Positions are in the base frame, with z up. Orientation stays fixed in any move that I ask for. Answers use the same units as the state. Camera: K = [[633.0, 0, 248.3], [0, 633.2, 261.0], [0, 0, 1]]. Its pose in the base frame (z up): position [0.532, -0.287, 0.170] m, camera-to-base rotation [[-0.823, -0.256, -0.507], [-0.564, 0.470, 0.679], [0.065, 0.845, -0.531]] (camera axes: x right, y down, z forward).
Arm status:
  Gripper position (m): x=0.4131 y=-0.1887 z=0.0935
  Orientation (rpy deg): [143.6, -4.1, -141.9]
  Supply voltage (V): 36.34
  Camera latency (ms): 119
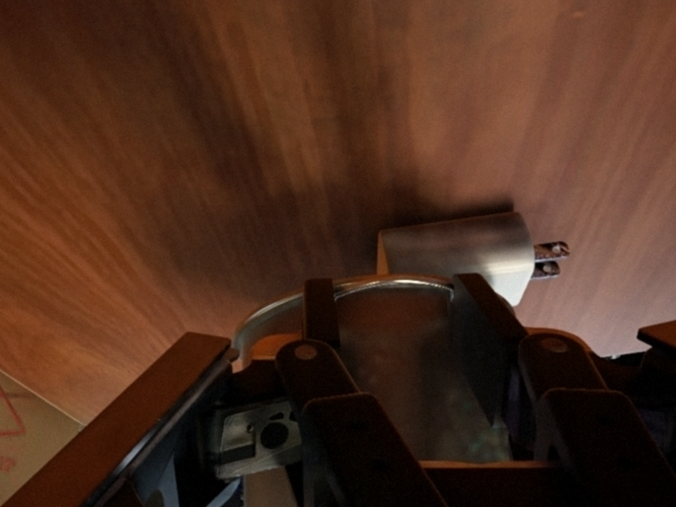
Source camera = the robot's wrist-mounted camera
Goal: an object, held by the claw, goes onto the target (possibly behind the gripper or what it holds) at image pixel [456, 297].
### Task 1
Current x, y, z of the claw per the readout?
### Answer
x=0.4131 y=-0.1887 z=0.0935
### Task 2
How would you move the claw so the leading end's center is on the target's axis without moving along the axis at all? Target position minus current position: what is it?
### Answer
x=-0.0209 y=-0.0243 z=0.0000
